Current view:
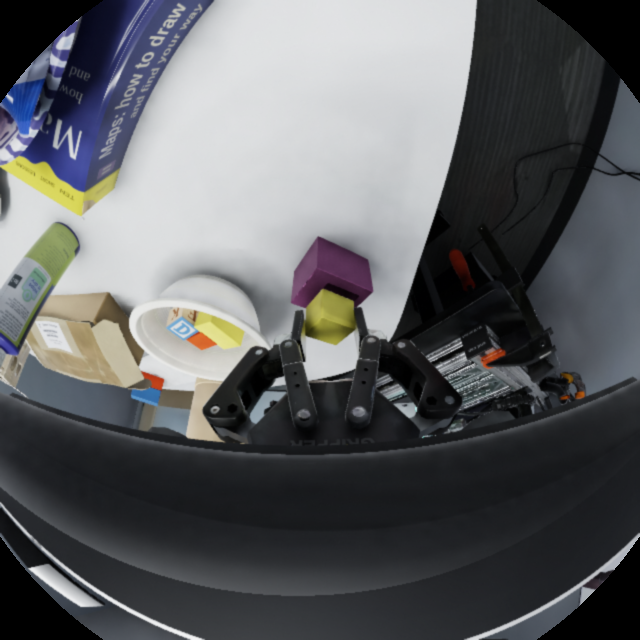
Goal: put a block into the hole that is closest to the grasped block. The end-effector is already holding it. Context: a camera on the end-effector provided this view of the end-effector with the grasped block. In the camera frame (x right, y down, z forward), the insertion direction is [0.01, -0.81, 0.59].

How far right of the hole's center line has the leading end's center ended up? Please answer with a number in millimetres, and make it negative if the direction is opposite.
-4
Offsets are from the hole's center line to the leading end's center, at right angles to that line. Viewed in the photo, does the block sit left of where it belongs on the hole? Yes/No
Yes
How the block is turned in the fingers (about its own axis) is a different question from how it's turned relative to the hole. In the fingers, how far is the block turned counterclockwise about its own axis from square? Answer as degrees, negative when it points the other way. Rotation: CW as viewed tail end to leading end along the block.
-34
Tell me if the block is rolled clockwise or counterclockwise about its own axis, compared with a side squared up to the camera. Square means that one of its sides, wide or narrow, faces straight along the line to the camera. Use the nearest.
Clockwise
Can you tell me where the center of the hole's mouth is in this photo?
(334, 299)
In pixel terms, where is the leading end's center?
(329, 303)
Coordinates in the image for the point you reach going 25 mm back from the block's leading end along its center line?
(329, 330)
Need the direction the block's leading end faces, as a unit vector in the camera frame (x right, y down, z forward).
[0.02, -0.81, 0.58]
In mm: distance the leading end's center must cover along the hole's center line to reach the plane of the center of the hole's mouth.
7 mm
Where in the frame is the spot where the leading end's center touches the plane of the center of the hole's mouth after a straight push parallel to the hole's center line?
(329, 297)
